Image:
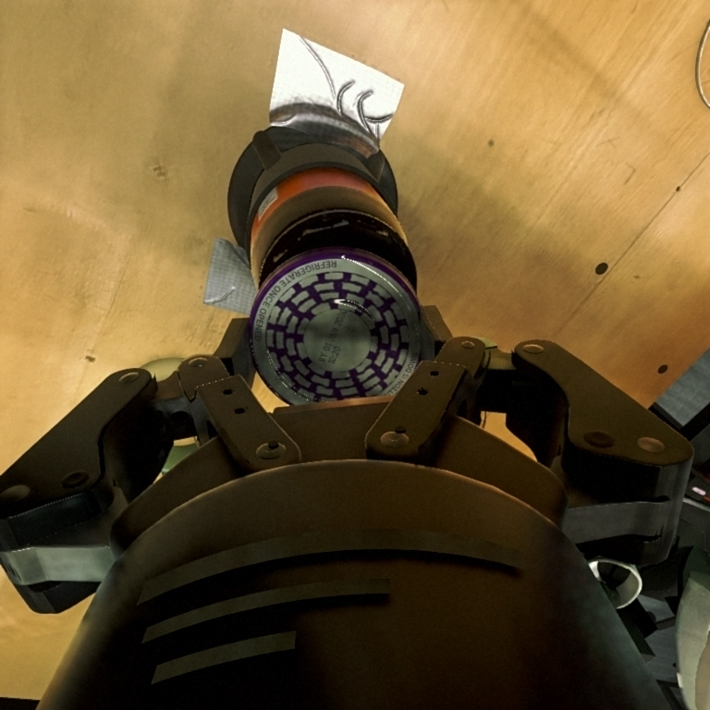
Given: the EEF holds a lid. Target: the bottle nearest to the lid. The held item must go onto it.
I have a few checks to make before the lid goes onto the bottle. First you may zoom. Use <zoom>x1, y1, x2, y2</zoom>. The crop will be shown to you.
<zoom>180, 140, 500, 460</zoom>
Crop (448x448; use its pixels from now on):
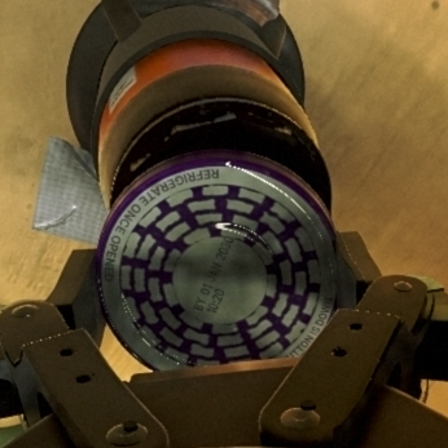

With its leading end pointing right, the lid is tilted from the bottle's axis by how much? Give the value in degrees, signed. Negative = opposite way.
4

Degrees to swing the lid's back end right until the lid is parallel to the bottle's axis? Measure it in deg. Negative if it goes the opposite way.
4
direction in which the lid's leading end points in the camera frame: [-0.04, -0.40, 0.92]
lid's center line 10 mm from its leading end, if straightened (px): (224, 289)
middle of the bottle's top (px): (228, 225)
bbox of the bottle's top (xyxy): [119, 119, 331, 315]
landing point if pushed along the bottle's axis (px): (216, 258)
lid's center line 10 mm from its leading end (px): (220, 285)

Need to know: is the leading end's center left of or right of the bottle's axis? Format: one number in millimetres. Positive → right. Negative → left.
-6

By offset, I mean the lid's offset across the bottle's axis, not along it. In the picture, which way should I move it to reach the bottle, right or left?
right
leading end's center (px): (219, 271)
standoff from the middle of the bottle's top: 8 mm
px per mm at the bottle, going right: 3.6

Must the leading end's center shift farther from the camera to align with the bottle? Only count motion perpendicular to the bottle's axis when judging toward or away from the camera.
no

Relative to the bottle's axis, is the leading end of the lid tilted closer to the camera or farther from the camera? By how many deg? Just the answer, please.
10° farther

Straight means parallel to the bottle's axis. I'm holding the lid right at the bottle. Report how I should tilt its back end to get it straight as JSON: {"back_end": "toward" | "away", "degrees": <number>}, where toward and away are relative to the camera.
{"back_end": "away", "degrees": 10}
